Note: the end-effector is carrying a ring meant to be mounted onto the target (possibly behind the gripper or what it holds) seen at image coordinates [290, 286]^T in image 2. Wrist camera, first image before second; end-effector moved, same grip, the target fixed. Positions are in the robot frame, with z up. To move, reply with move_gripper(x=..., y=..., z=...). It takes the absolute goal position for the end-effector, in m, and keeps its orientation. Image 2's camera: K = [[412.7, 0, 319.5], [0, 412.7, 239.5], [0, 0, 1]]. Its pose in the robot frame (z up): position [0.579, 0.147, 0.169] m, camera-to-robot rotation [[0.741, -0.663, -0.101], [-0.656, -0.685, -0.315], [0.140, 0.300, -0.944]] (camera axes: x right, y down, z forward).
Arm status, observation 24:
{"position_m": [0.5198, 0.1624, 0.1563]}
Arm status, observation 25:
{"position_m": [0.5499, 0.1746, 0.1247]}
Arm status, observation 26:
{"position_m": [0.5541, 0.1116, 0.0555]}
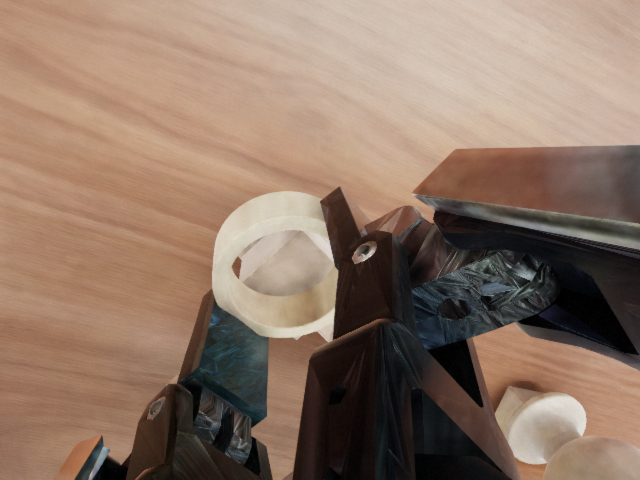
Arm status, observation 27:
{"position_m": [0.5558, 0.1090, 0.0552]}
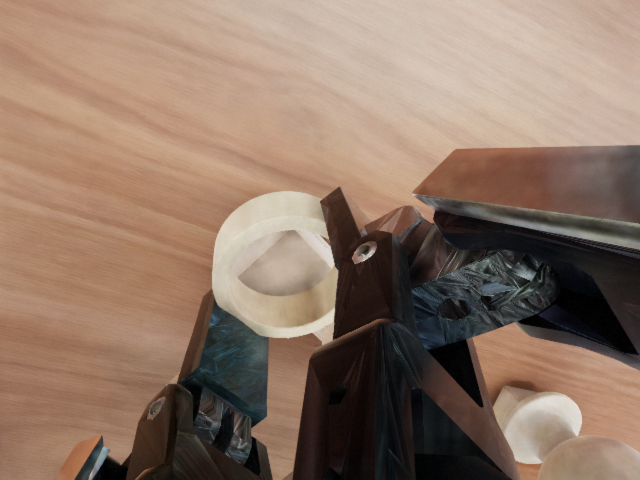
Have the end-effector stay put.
move_gripper(x=0.5558, y=0.1090, z=0.0552)
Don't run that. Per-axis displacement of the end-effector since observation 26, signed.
[0.0017, -0.0026, -0.0003]
